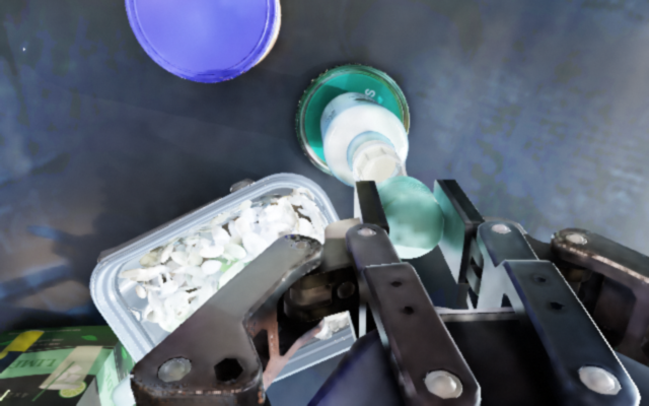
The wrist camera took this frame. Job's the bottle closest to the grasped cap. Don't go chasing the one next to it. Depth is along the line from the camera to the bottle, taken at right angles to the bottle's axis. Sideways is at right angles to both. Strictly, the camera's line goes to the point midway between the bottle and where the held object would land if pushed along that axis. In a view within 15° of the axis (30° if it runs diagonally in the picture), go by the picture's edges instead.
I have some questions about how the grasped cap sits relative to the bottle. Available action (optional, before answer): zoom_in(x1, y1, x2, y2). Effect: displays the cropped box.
zoom_in(310, 120, 460, 270)
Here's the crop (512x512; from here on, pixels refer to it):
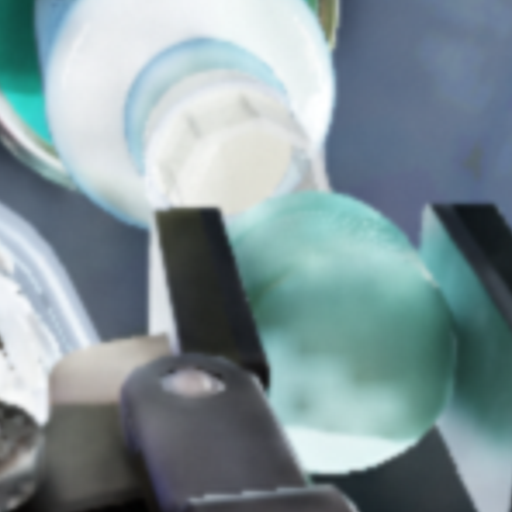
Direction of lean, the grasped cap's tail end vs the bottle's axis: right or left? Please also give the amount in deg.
2° left
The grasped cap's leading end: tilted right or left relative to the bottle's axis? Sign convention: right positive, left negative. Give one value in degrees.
2
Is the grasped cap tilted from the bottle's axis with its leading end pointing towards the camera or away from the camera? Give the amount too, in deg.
2° towards
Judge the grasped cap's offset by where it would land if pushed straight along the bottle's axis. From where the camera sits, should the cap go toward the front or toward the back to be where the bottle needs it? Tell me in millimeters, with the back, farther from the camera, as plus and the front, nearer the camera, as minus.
-6.8 mm
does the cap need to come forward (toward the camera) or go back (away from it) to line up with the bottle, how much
forward, 6.8 mm
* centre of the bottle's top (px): (251, 198)
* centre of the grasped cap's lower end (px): (304, 294)
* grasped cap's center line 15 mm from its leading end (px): (329, 345)
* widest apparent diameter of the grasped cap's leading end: 220 px
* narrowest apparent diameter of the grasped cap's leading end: 200 px
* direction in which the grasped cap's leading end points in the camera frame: [-0.02, -0.35, 0.94]
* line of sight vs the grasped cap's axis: 23°
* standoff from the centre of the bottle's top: 20.0 mm
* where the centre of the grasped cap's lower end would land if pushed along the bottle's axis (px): (275, 244)
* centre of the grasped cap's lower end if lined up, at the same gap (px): (278, 244)
